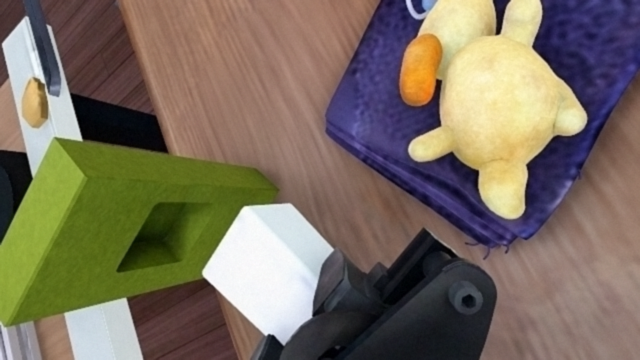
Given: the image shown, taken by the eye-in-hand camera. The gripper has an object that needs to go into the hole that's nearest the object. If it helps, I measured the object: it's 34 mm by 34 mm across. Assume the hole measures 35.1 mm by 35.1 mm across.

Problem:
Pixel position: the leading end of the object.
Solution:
(247, 235)
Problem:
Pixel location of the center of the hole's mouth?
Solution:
(171, 235)
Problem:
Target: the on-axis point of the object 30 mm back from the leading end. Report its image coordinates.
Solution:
(298, 286)
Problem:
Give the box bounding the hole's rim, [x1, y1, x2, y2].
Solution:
[114, 202, 220, 273]
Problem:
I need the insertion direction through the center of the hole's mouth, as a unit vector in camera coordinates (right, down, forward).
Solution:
[-0.71, -0.59, 0.38]
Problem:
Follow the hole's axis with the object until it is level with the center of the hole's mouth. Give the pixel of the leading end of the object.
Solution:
(211, 198)
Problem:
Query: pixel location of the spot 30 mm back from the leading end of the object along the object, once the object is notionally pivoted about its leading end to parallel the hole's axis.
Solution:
(298, 286)
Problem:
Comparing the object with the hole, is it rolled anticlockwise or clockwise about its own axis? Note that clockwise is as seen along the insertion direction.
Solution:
Anticlockwise
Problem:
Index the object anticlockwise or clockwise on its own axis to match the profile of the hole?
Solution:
Clockwise
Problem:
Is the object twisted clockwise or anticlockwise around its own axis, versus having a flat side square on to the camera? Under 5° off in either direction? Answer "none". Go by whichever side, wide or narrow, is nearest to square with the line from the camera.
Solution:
Anticlockwise
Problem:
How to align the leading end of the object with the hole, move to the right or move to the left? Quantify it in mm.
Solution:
Left, 22.3 mm
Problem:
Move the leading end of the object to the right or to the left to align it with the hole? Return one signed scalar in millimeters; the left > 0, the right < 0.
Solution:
22.3
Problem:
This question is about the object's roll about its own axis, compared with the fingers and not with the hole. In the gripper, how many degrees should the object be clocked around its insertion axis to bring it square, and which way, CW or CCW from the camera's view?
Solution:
8° CW
